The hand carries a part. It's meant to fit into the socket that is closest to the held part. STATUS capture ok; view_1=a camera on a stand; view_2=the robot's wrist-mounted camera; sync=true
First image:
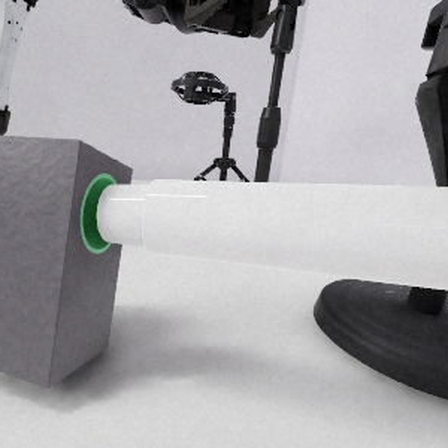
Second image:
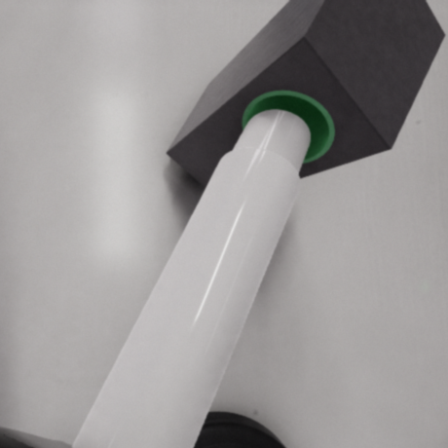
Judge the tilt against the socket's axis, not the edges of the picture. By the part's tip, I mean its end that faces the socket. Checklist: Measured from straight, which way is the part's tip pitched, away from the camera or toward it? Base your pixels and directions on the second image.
The tip is pitched 2° away from the camera.
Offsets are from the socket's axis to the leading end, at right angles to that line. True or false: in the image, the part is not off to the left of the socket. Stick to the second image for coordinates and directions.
False
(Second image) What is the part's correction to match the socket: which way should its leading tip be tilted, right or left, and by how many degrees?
Right, 3 degrees
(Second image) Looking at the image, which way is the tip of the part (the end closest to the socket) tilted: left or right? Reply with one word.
left
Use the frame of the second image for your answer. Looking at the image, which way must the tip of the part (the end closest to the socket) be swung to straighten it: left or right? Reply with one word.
right
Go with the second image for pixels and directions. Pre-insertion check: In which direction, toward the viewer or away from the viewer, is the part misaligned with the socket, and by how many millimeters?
Toward the viewer, 1.7 mm
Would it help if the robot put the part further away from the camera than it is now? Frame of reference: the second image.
Yes
